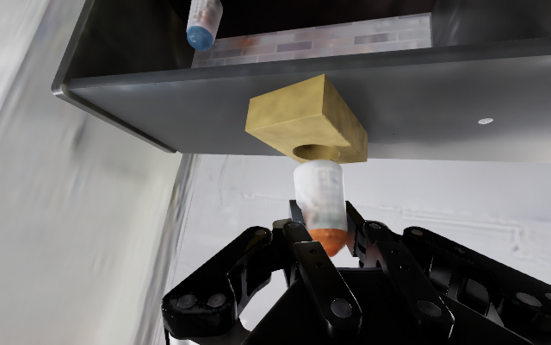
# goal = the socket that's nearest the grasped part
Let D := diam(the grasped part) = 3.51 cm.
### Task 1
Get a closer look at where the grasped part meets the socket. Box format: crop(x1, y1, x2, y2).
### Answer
crop(250, 110, 400, 260)
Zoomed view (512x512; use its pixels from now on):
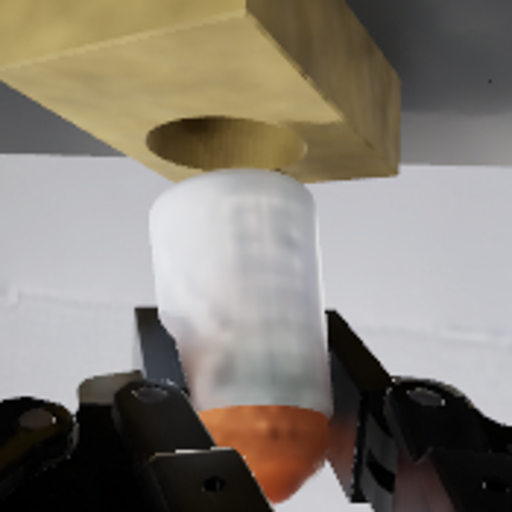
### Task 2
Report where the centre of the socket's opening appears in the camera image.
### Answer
(224, 147)
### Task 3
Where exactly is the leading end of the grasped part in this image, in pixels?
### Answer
(230, 205)
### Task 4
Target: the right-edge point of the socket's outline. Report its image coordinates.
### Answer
(306, 152)
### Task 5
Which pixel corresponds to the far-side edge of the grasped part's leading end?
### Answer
(229, 239)
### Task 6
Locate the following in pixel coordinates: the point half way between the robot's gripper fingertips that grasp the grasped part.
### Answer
(229, 353)
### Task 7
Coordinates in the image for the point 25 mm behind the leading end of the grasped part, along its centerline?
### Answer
(240, 316)
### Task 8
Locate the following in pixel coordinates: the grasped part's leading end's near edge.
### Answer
(231, 163)
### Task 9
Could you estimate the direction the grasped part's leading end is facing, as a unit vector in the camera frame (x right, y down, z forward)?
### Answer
[0.00, -0.89, 0.46]
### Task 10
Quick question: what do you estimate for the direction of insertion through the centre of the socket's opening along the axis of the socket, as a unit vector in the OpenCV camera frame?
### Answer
[0.12, -0.96, 0.25]
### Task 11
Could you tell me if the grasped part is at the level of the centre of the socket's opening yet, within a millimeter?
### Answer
no
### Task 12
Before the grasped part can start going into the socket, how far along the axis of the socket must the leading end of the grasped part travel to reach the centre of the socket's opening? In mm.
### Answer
15 mm
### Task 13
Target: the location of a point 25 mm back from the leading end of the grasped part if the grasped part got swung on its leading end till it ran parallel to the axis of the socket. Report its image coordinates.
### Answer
(221, 322)
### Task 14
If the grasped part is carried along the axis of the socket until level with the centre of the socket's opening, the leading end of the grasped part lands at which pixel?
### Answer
(235, 137)
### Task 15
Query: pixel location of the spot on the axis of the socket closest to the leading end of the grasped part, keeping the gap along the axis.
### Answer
(219, 212)
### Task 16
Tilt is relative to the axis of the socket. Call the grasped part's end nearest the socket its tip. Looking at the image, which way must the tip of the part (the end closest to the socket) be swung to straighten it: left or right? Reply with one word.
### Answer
right
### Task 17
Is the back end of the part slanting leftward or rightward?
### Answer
It slants rightward.
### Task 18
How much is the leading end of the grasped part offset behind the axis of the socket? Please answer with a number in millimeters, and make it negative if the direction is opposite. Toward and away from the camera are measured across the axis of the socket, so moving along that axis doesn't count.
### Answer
-7
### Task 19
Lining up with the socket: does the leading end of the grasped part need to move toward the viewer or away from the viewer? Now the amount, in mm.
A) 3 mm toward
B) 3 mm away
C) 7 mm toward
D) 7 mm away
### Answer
D
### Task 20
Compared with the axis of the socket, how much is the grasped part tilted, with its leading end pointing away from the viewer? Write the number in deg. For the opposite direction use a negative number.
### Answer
12
